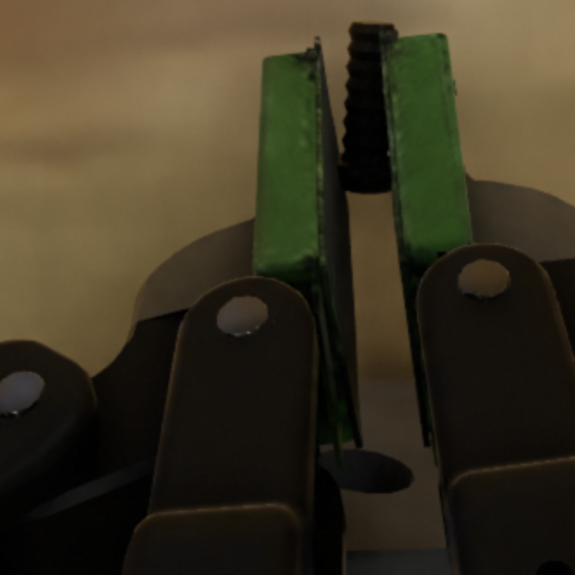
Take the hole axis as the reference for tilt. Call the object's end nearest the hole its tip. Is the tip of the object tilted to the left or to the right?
The tip is tilted to the right.

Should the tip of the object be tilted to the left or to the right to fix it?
The tip should be tilted to the left.

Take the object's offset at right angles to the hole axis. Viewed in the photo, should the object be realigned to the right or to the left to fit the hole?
Right

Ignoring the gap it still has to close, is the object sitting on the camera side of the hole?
Yes
